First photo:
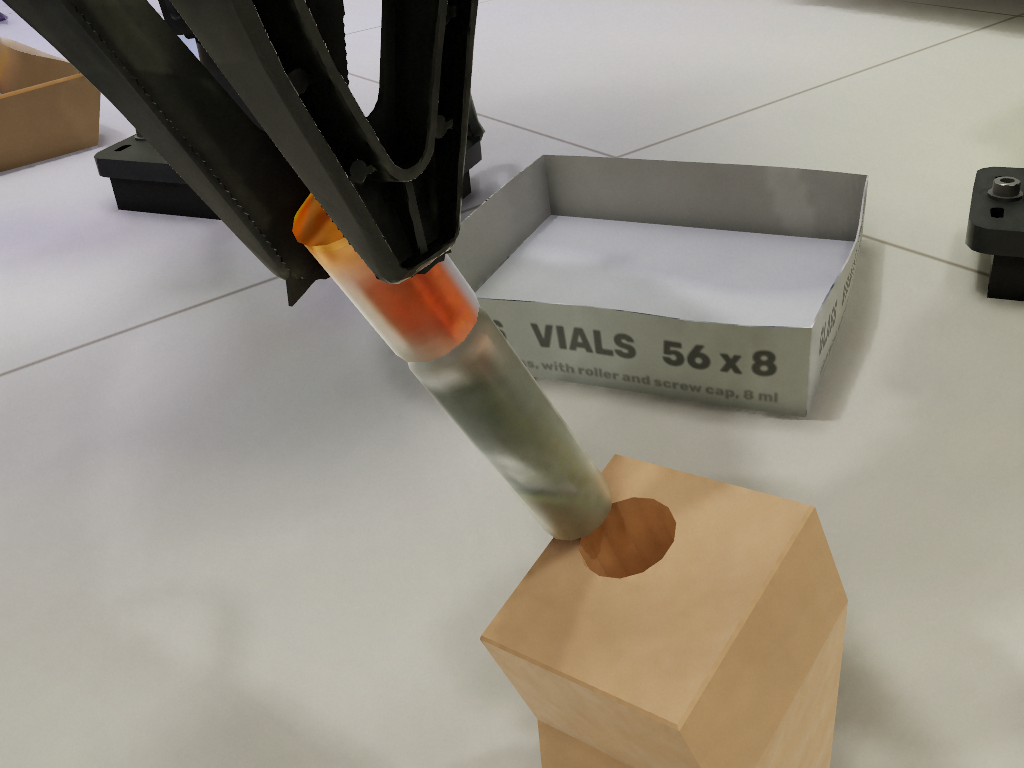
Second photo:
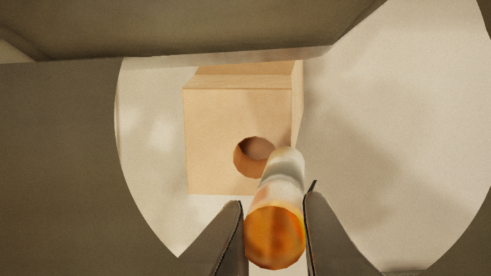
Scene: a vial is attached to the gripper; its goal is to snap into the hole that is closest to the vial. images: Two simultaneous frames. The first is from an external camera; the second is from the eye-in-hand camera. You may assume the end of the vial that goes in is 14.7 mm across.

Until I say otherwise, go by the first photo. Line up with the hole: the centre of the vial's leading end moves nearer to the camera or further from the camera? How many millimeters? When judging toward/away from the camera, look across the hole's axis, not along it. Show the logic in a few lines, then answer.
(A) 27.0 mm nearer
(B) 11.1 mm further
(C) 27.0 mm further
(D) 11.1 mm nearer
The first photo: leading end at (577, 508), hole at (626, 536)
The second photo: leading end at (286, 163), hole at (255, 157)
Let g be the gap along the axis, d the offset away from the first photo's camera, and s the offset to the right in the first photo
s ≈ -5.3 mm
In the first photo it looks 8.7 mm out along the axis: 0.69 g + 0.72 d + 0.01 s = 8.7
In the second photo it looks 12.3 mm across the axis (right is positive): 0.9 d - 0.43 s = 12.3
Solving: g = 1.1 mm, d = 11.1 mm
So: D
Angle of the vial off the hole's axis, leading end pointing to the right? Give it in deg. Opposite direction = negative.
5
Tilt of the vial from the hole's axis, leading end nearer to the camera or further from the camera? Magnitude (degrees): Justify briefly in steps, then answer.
Leading end at (577, 508)
50 mm back along its center line: (448, 340)
If it were straight, that would be at (464, 304)
The difference has a component of 20.5 px nearer to the camera
At about 3.42 px/mm, that's 20.5 / 3.42 = 6.0 mm
Its back end leans asin(6.0 / 50) = 7° that way, so its leading end points further from the camera
So: further, 7°
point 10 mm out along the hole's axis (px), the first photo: (607, 500)
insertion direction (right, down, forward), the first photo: [0.39, 0.71, 0.59]
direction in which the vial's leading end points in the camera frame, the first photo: [0.44, 0.59, 0.68]
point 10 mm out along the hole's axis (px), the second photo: (253, 167)
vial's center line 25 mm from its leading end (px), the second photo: (283, 179)
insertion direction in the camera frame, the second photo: [0.08, -0.31, 0.95]
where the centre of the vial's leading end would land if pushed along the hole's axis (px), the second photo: (286, 162)
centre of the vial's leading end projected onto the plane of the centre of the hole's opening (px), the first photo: (579, 511)
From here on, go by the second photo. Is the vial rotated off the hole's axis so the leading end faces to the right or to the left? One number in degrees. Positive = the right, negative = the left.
3
